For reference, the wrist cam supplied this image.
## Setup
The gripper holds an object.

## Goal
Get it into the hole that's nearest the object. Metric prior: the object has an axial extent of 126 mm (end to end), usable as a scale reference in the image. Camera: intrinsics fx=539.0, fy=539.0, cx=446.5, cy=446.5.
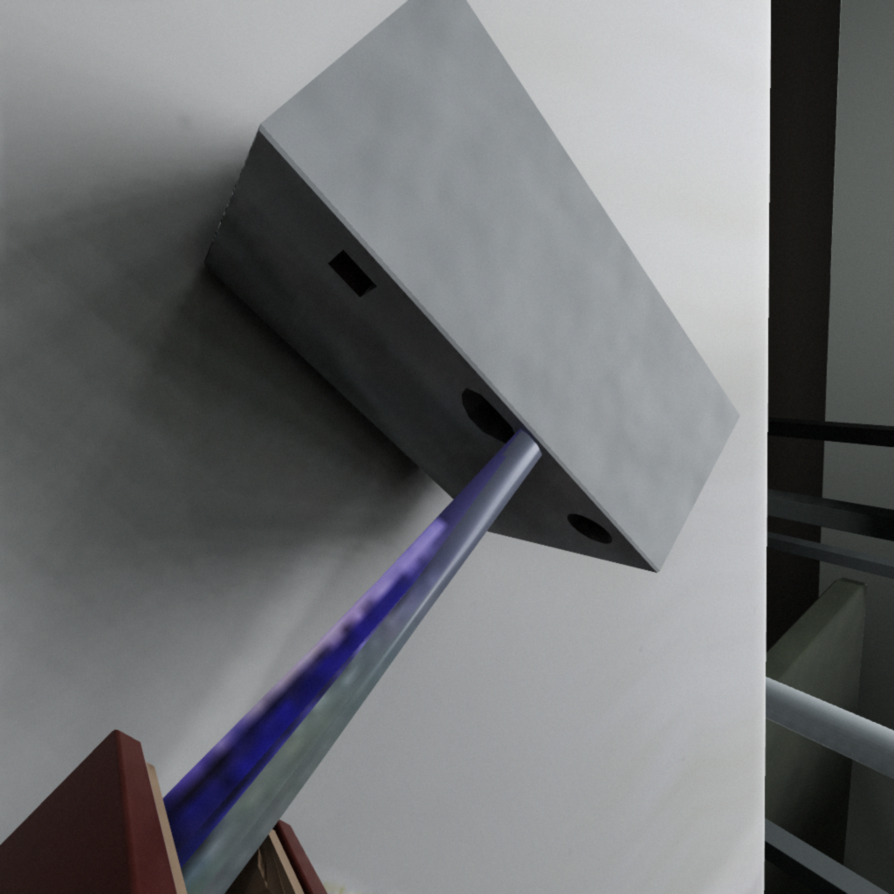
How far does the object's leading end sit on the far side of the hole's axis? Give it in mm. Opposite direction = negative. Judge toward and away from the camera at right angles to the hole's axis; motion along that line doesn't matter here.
-4.5
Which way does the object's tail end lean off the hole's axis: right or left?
left
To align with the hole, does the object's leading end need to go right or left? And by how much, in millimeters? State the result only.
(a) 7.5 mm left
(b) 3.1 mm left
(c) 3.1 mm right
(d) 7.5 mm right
a
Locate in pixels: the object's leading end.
(530, 443)
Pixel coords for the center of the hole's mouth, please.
(486, 418)
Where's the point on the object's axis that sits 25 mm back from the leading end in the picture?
(416, 576)
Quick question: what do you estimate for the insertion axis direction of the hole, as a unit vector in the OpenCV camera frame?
[0.56, -0.76, 0.33]
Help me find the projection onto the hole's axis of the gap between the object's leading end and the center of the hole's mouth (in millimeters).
1.2
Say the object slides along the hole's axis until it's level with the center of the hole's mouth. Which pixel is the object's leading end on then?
(534, 436)
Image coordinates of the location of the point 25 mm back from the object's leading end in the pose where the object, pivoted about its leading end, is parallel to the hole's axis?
(432, 589)
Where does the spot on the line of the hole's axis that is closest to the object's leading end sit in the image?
(482, 424)
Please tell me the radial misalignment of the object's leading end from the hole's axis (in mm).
8.7
